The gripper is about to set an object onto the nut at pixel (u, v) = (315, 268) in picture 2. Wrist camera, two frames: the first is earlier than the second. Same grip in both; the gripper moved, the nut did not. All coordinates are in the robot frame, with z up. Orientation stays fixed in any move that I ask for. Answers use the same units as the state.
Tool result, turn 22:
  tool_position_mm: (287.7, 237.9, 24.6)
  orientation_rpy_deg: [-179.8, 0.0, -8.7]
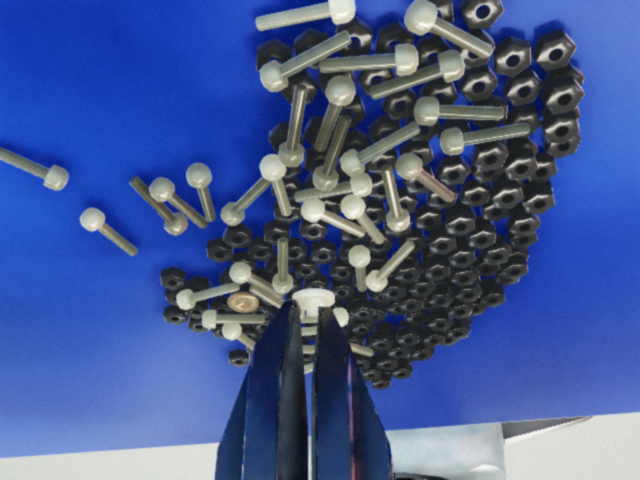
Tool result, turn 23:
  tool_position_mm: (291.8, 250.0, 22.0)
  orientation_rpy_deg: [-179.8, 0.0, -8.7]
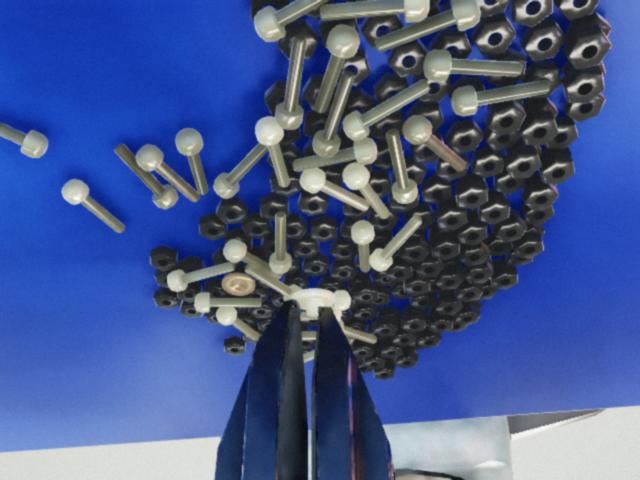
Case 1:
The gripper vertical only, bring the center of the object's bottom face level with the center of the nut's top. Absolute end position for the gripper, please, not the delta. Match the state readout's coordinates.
(291.8, 250.0, 7.9)

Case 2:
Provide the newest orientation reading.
[-179.8, 0.0, -8.7]

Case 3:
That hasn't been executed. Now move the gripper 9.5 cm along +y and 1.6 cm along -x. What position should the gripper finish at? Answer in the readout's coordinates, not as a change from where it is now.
(275.8, 345.0, 22.0)
